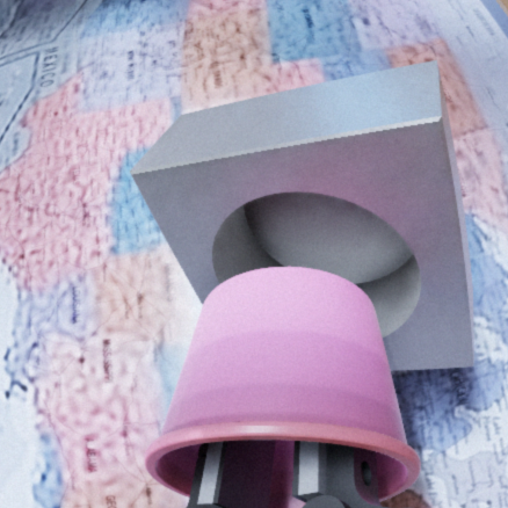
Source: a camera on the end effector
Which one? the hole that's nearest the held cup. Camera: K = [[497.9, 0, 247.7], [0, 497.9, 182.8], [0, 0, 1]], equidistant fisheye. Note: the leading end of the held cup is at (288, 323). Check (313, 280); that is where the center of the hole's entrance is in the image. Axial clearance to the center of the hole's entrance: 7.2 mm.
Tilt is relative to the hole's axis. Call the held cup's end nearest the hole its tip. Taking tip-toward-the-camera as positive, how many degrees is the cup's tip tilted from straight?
2 degrees
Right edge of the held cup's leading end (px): (372, 331)
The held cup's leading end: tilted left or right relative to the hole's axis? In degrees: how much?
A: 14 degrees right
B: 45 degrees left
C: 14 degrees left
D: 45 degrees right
C
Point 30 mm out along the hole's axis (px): (288, 357)
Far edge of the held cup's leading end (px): (274, 366)
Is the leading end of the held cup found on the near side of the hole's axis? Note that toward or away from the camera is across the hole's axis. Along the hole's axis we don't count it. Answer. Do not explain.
No
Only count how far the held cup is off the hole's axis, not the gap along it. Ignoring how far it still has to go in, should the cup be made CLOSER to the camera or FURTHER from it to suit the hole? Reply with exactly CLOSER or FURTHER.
CLOSER
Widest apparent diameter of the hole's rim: 213 px
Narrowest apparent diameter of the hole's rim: 149 px
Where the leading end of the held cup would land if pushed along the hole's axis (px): (293, 307)
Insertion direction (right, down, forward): [0.30, -0.55, 0.78]
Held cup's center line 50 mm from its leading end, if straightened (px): (238, 462)
